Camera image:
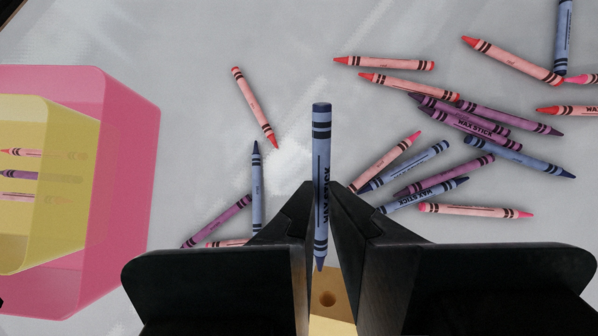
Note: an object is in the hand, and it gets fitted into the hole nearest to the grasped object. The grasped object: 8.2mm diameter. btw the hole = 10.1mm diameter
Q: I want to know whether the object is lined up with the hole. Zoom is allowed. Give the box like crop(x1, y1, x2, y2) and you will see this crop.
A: crop(270, 216, 390, 336)
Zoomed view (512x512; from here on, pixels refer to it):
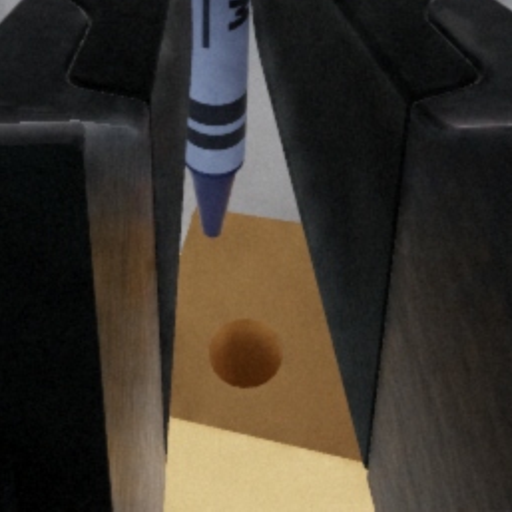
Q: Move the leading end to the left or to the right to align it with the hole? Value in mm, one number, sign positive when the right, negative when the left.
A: 2
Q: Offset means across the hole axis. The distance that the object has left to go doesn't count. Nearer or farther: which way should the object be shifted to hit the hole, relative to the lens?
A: Nearer
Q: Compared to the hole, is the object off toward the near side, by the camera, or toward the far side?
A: Toward the far side, 4 mm.
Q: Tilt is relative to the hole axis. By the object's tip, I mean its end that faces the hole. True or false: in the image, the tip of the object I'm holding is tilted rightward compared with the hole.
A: False
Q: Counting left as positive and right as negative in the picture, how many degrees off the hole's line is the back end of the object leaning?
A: -7°
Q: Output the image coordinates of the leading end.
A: (212, 232)
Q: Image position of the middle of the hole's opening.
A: (245, 352)
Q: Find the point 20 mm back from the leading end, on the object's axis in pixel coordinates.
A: (213, 116)
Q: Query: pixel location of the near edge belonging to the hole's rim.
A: (251, 388)
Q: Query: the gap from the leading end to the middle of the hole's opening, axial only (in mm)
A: 19
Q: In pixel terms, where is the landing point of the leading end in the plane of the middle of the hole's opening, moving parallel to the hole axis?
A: (227, 328)
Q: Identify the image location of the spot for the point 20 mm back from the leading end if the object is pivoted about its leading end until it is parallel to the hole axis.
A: (193, 118)
